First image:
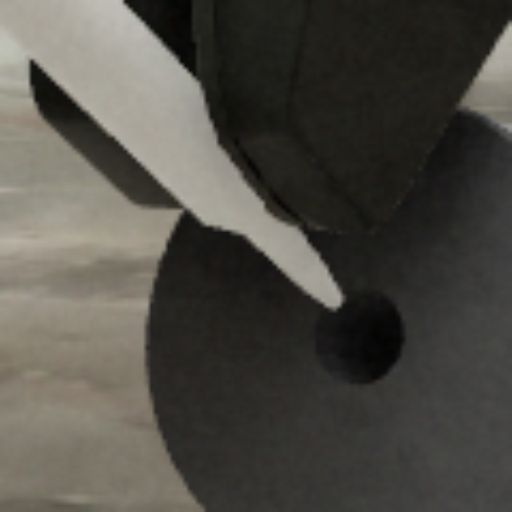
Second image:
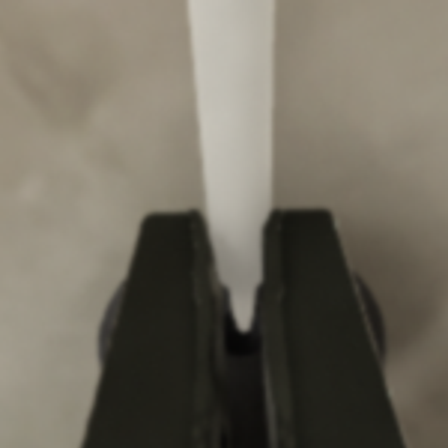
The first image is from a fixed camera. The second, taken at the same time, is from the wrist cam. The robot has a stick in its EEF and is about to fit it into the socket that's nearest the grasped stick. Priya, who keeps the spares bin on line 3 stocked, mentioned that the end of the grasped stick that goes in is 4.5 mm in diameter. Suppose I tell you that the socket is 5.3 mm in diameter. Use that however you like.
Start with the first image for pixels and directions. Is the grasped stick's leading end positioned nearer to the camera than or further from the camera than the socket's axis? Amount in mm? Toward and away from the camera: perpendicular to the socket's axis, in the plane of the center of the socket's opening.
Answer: further, 0.5 mm
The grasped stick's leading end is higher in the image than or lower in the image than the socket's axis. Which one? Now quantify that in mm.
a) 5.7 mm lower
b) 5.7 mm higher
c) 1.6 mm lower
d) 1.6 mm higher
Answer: d
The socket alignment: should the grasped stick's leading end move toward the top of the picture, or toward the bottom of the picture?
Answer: down
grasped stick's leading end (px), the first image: [335, 300]
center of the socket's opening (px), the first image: [358, 336]
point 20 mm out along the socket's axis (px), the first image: [186, 302]
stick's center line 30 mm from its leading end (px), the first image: [88, 51]
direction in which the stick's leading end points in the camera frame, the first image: [0.44, 0.29, 0.85]
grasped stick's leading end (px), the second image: [243, 328]
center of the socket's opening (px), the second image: [241, 333]
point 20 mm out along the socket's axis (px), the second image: [238, 179]
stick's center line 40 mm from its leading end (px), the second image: [233, 77]
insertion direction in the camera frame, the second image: [0.06, 0.63, 0.78]
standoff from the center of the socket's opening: 2.8 mm
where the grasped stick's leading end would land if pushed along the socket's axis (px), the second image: [244, 347]
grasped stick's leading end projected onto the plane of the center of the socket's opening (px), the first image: [357, 305]
